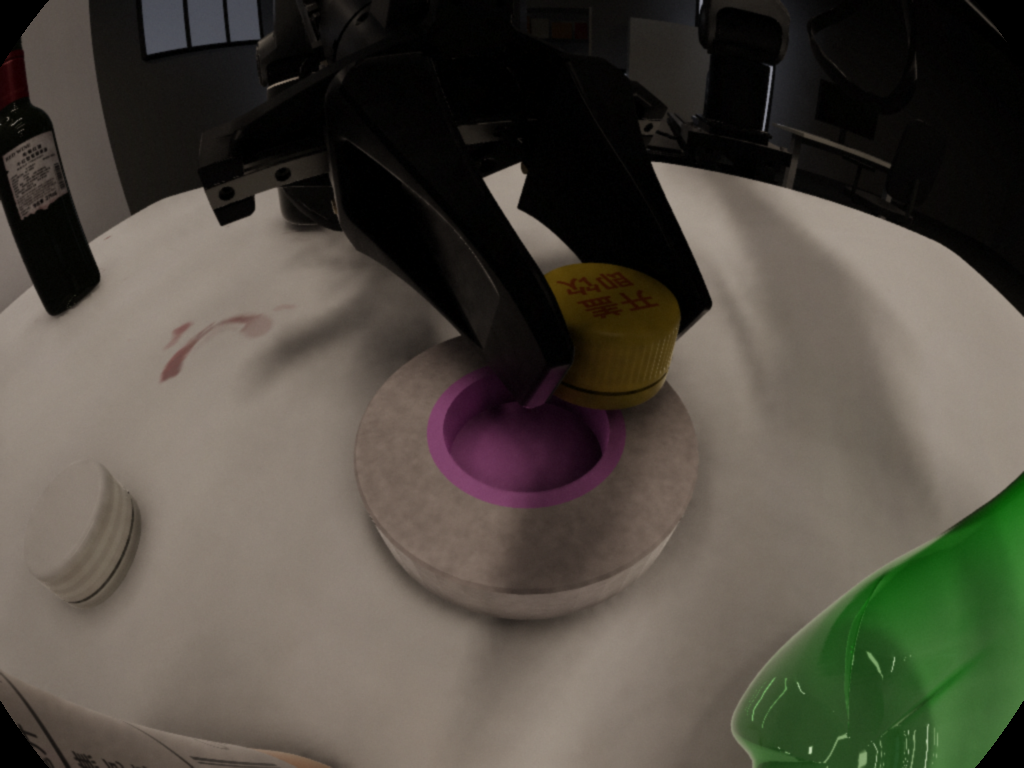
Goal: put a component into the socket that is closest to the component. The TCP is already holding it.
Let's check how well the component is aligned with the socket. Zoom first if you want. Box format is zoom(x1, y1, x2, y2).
zoom(360, 200, 840, 680)
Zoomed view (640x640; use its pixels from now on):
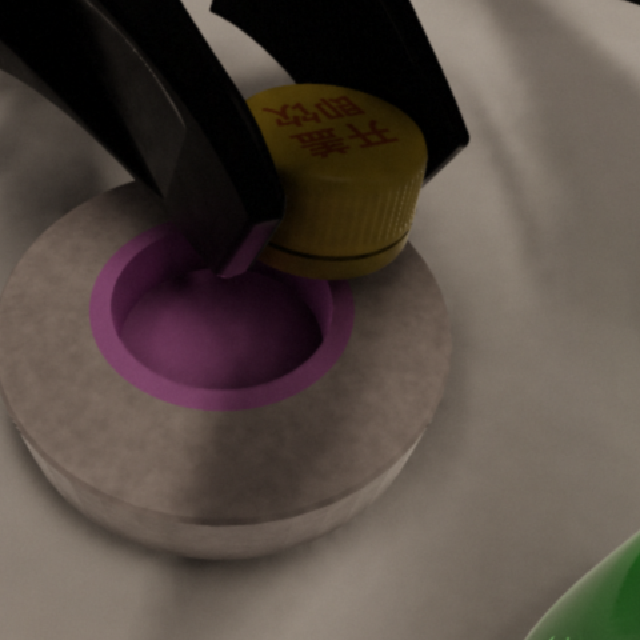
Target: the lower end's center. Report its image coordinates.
[317, 213]
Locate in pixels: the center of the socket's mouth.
[221, 296]
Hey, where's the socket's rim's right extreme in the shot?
[332, 306]
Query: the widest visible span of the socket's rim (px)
222
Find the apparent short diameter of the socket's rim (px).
164
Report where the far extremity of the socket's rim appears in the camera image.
[234, 225]
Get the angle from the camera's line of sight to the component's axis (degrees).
52
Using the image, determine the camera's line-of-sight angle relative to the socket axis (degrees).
43
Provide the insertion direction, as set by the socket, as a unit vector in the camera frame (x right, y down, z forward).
[0.02, 0.75, 0.67]
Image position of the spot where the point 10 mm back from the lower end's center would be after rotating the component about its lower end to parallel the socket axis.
[323, 162]
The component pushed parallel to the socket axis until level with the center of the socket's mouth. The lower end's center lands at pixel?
[314, 230]
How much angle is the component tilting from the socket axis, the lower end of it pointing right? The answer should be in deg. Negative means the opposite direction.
-1
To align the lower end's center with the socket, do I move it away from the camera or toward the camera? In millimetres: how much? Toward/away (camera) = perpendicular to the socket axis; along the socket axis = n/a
16.9 mm toward
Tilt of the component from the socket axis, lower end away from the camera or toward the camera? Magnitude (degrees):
0°
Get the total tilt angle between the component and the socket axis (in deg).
1
